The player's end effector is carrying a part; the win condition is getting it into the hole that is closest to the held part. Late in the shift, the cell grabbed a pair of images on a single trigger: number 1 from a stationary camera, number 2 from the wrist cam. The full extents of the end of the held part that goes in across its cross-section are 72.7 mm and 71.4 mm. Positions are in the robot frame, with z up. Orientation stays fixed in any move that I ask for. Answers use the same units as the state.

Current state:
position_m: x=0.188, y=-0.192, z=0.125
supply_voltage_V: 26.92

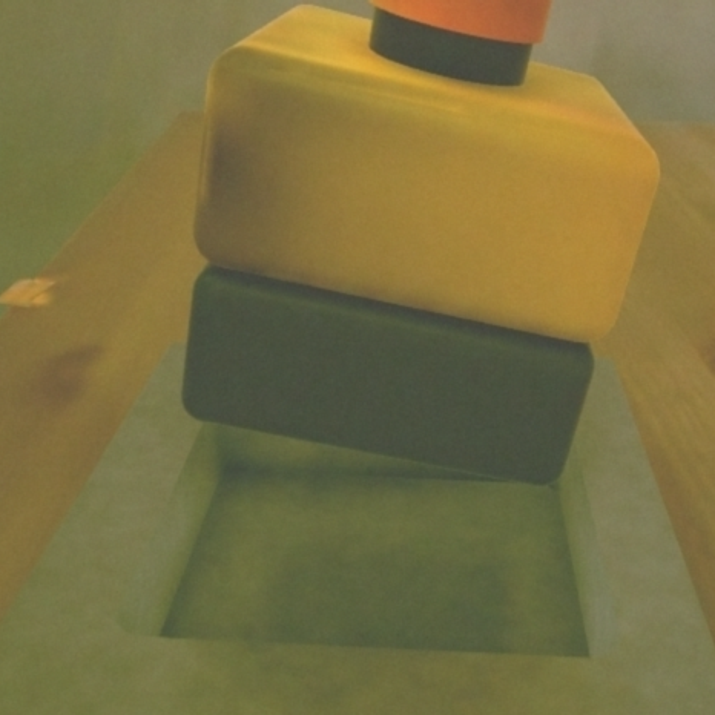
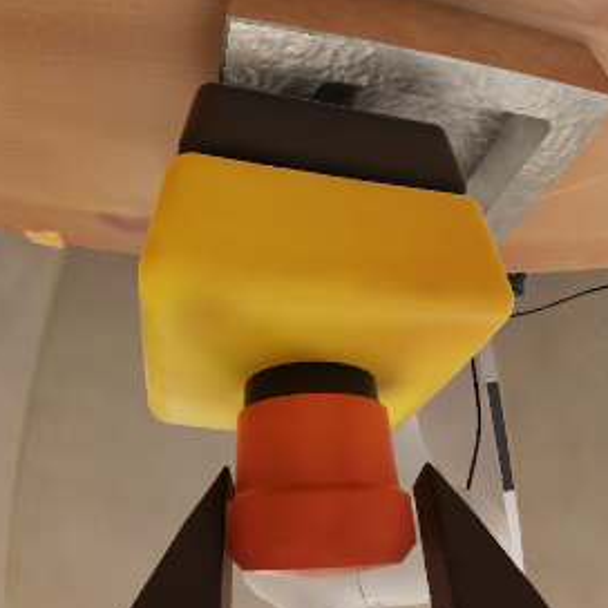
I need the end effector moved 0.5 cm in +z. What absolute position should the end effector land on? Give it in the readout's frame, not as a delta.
x=0.188, y=-0.192, z=0.130
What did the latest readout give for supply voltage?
26.92 V
